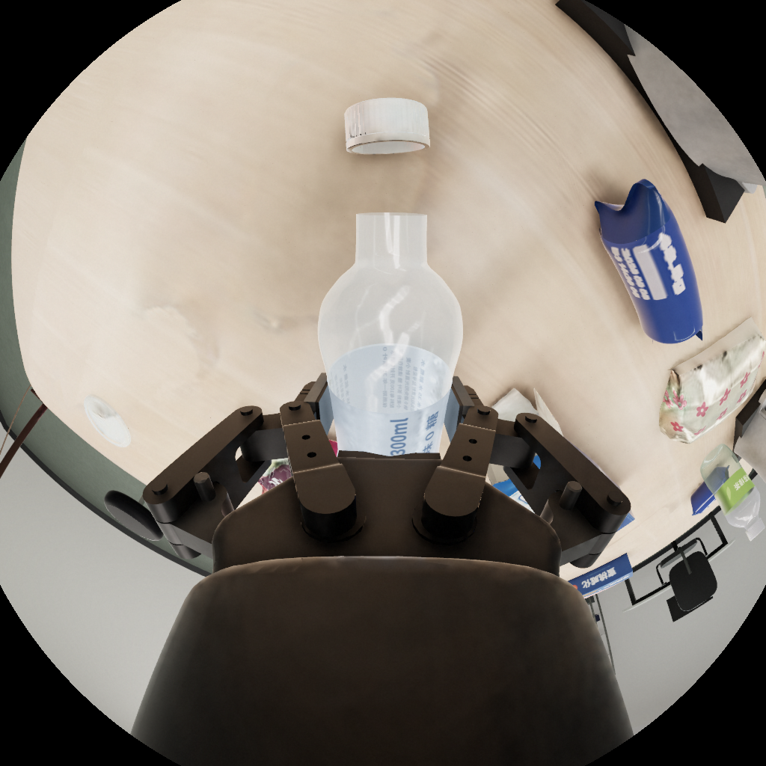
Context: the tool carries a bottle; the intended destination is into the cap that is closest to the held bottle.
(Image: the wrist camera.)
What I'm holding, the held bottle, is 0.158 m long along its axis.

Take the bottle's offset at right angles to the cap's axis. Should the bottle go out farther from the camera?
Yes
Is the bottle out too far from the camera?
No
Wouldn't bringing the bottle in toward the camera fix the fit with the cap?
No
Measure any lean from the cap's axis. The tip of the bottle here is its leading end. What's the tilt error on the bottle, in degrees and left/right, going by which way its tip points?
3° right
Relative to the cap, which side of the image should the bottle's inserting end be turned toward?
Left
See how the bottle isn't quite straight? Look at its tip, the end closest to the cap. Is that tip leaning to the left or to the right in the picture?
Right
